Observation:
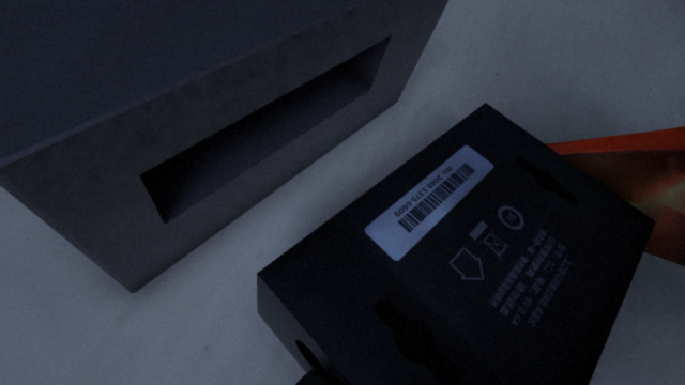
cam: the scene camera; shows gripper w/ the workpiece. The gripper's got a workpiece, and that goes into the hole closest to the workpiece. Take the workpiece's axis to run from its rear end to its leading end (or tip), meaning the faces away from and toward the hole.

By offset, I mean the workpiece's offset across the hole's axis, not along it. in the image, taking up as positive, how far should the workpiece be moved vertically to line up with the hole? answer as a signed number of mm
-3 mm
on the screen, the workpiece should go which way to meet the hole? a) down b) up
a
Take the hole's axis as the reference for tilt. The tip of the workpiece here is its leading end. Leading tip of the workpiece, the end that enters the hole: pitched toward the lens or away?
Away
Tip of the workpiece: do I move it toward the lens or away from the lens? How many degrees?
Toward the lens, 6°
